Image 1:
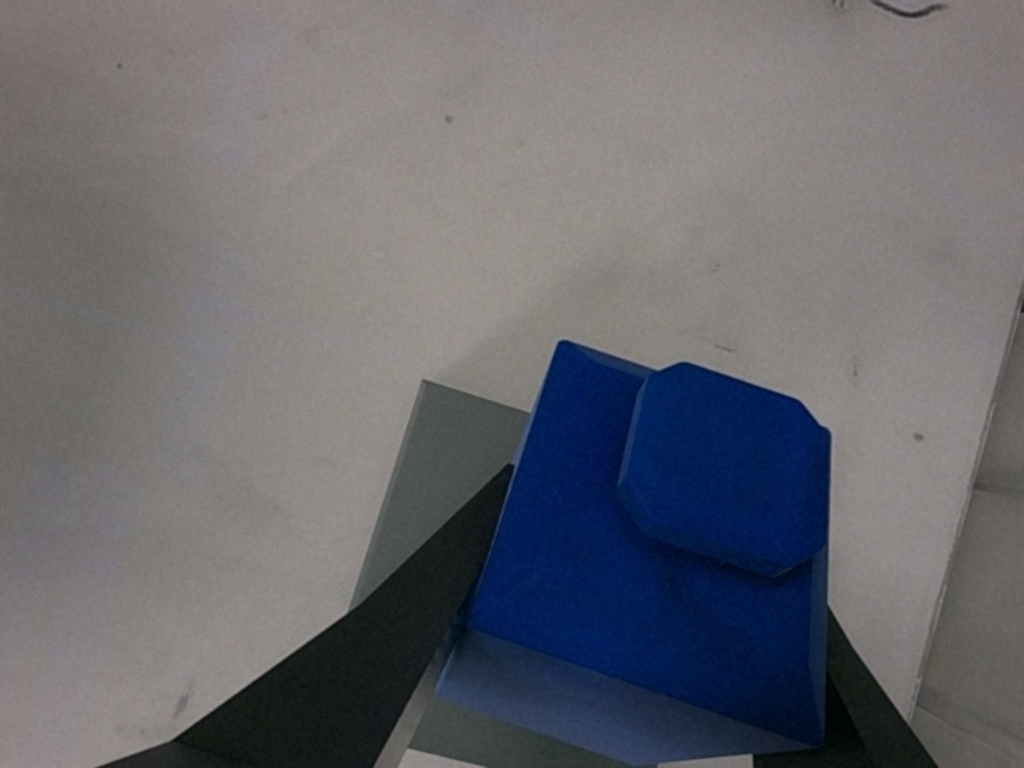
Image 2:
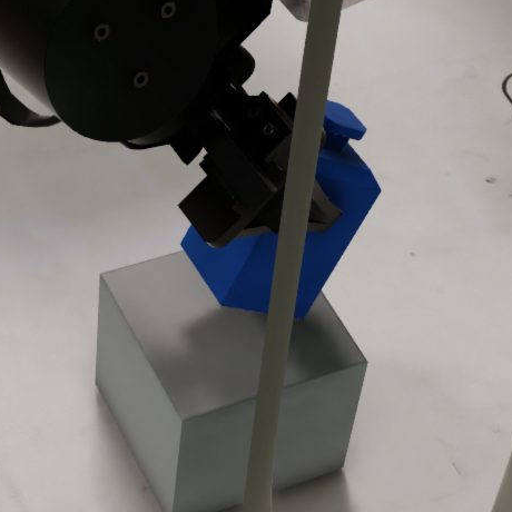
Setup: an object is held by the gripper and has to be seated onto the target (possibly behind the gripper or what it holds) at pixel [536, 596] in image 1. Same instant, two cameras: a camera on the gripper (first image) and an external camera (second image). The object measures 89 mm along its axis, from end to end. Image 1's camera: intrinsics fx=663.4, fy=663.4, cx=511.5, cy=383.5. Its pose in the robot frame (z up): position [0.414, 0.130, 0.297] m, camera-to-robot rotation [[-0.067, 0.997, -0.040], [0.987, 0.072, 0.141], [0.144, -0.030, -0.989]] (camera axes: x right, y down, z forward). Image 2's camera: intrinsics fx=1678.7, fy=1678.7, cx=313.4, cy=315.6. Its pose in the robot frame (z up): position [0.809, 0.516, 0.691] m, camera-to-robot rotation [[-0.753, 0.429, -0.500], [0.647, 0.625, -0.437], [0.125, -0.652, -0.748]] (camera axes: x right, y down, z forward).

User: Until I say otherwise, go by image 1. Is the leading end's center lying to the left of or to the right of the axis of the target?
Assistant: Right
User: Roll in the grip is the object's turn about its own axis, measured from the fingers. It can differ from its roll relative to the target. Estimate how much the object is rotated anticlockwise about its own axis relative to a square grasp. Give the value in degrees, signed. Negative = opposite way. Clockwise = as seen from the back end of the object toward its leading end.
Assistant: -1
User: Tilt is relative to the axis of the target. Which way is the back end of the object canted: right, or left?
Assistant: It's canted right.
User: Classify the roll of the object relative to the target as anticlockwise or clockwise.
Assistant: Clockwise
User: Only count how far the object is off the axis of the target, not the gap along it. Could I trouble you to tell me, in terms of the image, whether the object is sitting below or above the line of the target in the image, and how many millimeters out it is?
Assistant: Above, 0.9 mm
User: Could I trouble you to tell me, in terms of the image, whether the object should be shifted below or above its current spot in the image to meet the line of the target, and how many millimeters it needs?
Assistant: Below, 0.9 mm
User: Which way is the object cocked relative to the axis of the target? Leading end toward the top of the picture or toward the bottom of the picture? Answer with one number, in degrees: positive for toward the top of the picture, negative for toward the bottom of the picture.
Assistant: -29
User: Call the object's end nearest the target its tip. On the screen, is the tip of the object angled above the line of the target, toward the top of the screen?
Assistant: No
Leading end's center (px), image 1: [562, 622]
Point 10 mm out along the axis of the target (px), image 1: [544, 608]
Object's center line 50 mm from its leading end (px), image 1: [629, 556]
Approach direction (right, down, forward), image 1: [-0.14, 0.03, 0.99]
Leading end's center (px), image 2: [241, 282]
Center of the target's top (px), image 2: [232, 316]
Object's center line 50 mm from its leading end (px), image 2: [295, 189]
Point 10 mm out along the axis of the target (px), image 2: [234, 301]
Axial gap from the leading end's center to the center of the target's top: 0.0235 m
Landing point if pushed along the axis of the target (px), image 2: [236, 317]
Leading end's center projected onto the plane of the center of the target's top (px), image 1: [542, 592]
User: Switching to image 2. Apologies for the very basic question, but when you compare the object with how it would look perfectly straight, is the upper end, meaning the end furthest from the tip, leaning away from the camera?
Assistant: Yes
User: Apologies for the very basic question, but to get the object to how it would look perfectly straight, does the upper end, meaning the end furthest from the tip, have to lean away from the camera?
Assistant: No
